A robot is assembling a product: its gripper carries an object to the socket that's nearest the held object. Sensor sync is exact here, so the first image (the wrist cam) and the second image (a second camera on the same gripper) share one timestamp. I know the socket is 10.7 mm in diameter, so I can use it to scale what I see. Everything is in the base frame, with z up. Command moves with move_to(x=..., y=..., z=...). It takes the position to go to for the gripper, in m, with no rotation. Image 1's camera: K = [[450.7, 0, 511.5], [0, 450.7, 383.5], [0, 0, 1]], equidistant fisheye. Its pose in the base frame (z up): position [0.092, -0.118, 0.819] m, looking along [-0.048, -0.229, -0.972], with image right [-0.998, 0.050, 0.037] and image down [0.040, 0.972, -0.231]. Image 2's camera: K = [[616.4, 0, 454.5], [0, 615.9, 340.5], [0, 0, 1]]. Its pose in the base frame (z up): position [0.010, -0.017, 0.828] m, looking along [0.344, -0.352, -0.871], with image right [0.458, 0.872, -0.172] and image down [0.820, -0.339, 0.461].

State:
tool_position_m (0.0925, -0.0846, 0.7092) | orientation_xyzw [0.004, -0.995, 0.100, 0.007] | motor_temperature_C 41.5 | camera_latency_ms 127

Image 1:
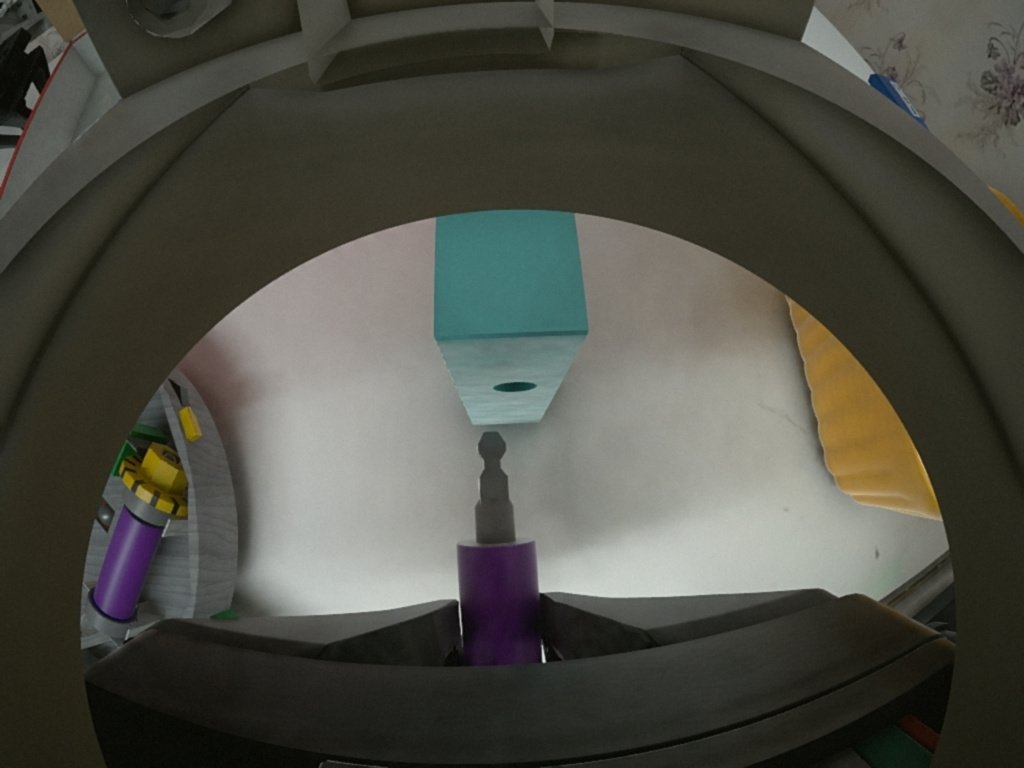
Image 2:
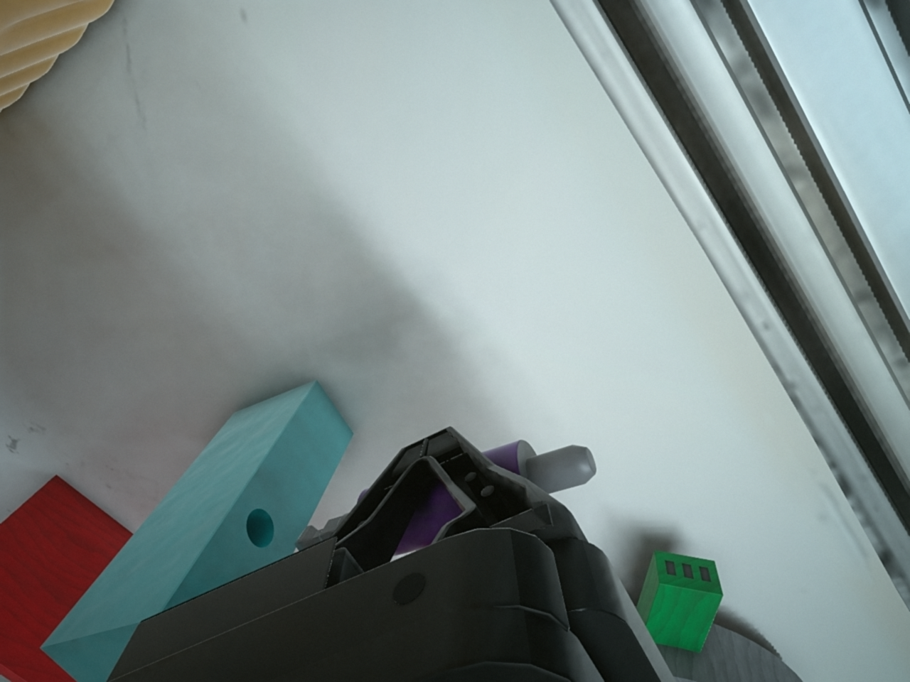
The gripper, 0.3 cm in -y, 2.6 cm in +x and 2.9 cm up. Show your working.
Now at (0.0925, -0.0846, 0.7092)
Move by (0.0260, -0.0030, 0.0290)
x: 0.0925 + 0.0260 = 0.1185
y: -0.0846 - 0.0030 = -0.0876
z: 0.7092 + 0.0290 = 0.7382
Answer: move_to(x=0.1185, y=-0.0876, z=0.7382)
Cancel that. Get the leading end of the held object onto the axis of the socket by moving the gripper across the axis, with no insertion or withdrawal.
move_to(x=0.0861, y=-0.0846, z=0.7056)
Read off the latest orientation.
[0.004, -0.995, 0.100, 0.007]
